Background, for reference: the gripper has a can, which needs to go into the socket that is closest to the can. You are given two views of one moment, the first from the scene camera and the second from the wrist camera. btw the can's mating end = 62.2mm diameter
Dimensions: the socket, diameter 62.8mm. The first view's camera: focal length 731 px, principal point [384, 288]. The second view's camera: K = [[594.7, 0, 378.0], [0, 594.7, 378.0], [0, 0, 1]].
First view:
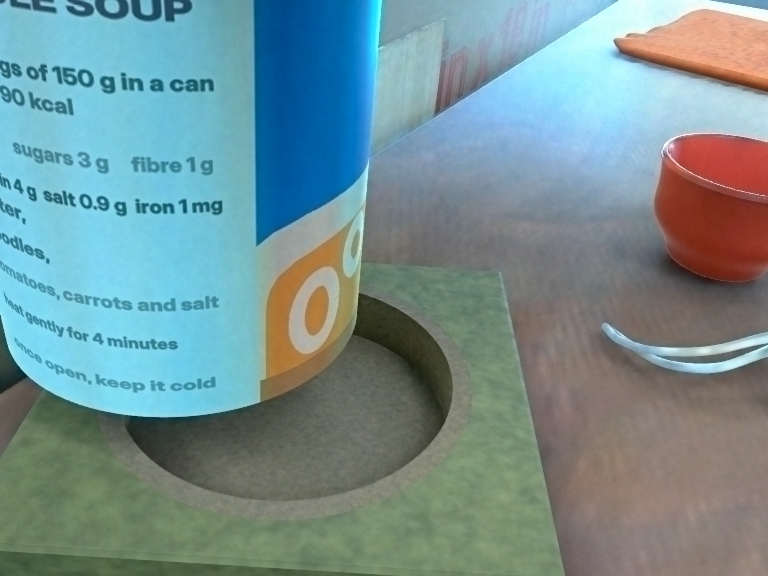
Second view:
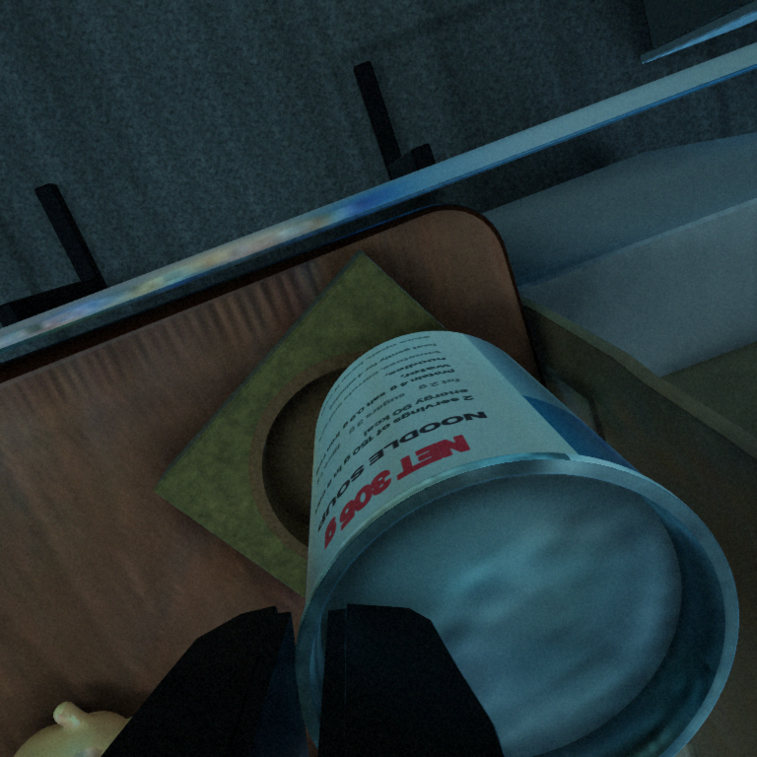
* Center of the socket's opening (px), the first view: [290, 371]
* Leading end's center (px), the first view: [190, 304]
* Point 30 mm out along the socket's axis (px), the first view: [289, 235]
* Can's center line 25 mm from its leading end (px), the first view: [182, 181]
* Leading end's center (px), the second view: [431, 444]
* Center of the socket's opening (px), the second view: [371, 468]
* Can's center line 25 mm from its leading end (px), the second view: [449, 488]
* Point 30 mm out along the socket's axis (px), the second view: [380, 520]
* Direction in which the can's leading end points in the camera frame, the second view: [-0.08, -0.29, 0.95]
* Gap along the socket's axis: 12 mm
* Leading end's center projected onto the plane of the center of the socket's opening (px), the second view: [424, 428]
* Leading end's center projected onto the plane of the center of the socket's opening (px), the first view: [195, 354]
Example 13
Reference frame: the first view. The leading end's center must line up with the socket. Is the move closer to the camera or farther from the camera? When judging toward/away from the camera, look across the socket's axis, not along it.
Closer
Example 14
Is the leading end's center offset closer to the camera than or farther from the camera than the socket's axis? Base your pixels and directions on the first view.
Farther
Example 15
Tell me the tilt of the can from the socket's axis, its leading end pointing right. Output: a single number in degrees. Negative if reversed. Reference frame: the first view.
-1.2
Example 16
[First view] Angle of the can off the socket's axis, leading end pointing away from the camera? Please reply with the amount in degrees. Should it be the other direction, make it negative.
-0.5
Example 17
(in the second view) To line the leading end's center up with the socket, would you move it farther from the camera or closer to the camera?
Farther
